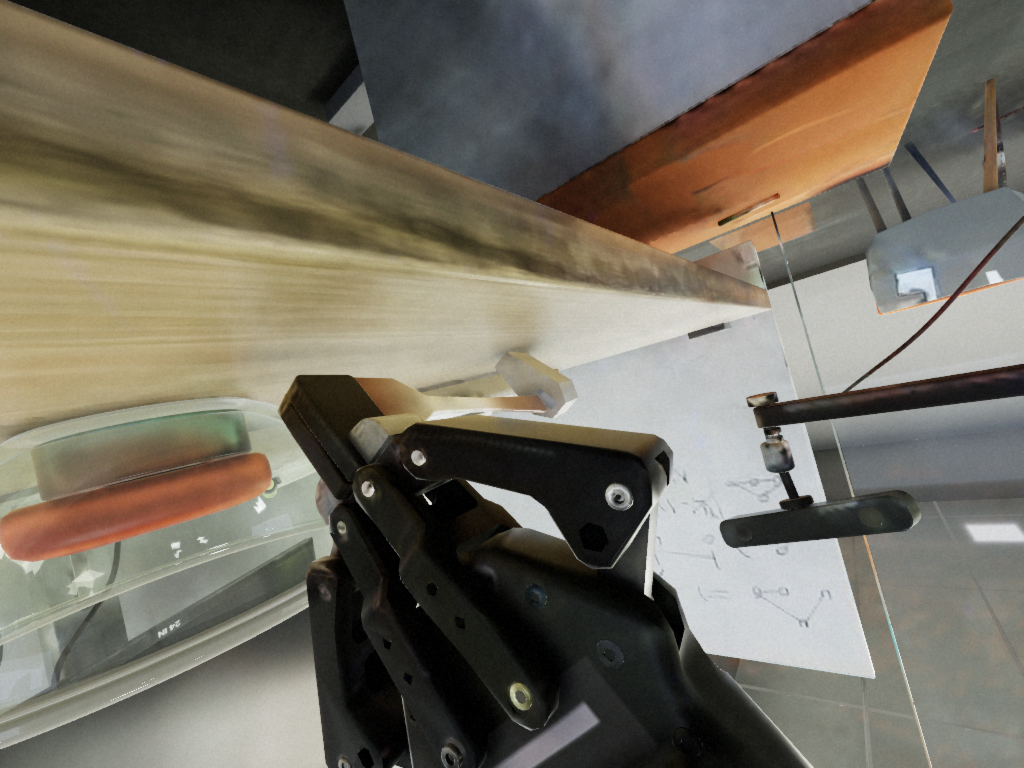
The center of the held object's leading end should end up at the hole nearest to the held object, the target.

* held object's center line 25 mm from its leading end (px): (522, 404)
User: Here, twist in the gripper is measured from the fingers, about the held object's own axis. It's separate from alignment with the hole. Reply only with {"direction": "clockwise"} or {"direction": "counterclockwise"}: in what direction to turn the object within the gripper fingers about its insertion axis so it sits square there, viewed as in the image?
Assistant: {"direction": "counterclockwise"}
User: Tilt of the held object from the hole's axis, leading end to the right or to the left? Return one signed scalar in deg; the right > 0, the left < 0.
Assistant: 13
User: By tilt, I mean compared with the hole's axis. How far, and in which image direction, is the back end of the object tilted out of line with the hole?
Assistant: 13° to the left
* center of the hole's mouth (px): (545, 398)
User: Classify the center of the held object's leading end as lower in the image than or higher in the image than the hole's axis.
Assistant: lower
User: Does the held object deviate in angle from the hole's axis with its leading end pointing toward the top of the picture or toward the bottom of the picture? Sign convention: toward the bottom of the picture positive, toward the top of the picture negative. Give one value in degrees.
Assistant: 4
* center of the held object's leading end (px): (541, 404)
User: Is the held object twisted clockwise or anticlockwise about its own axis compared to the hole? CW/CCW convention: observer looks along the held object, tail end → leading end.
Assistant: clockwise
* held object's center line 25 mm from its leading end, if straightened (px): (531, 407)
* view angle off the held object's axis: 26°
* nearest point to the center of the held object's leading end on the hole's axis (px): (544, 399)
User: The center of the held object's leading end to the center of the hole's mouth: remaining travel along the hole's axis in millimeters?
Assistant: Can't tell exactly from nearly end-on: roughly 0 to 10 mm. A look from the side would help.
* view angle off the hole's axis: 14°
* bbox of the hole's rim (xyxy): [534, 388, 557, 409]
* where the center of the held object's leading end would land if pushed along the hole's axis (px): (543, 403)
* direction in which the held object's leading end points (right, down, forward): [0.50, 0.04, 0.86]
